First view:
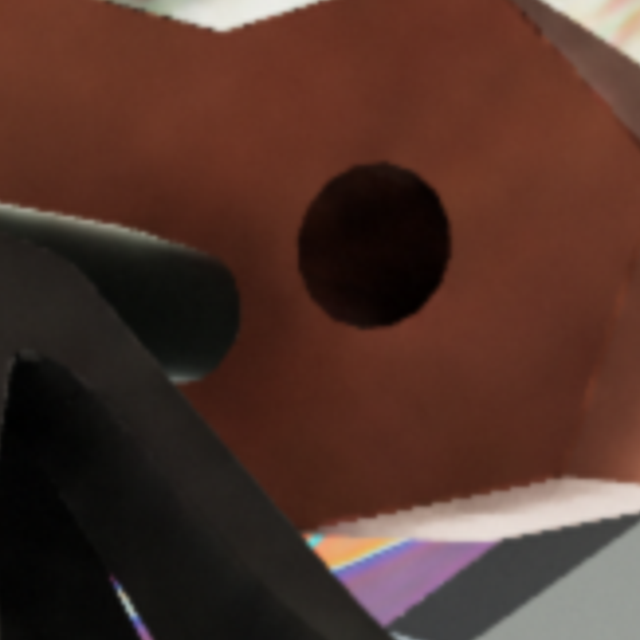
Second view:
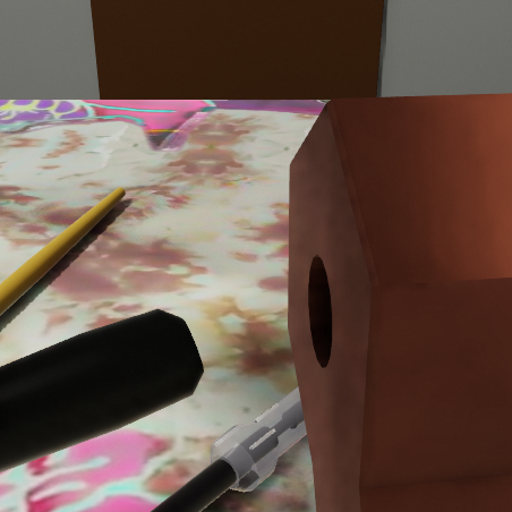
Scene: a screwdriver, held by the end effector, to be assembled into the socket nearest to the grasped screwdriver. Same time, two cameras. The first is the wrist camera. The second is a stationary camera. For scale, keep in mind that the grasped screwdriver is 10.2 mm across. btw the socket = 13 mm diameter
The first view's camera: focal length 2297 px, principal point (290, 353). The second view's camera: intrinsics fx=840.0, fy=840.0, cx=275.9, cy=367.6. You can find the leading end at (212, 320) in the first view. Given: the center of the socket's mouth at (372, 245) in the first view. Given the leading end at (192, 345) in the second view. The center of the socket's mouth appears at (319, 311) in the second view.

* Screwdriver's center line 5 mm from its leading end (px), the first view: (162, 310)
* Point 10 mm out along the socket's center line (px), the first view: (318, 228)
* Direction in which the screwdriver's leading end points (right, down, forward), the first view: [0.68, 0.13, 0.72]
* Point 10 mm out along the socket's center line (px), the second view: (233, 317)
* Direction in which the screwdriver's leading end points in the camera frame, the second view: [0.91, -0.37, 0.19]
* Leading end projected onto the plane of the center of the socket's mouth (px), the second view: (338, 334)
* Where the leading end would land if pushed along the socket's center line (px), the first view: (303, 339)

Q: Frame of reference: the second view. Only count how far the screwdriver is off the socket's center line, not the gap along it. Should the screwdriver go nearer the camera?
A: No

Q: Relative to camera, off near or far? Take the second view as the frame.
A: Near

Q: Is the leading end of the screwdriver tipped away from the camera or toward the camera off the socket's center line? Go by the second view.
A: Away

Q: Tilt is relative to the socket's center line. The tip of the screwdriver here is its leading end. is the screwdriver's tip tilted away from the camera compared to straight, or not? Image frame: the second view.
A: yes

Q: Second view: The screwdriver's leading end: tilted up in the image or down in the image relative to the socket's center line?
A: Up

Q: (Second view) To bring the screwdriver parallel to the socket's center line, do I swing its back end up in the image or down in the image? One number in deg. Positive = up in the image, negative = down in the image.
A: 17.1

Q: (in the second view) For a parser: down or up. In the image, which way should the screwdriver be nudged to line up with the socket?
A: up

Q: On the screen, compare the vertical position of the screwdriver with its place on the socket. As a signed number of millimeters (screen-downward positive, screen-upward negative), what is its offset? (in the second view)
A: +2.7 mm

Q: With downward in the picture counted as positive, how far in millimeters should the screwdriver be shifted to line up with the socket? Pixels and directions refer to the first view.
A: -8.5 mm

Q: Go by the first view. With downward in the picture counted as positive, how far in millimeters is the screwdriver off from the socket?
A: +8.5 mm

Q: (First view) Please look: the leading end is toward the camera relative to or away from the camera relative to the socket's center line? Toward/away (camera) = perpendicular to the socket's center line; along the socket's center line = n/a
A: Away

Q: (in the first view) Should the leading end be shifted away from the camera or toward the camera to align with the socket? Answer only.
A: Toward
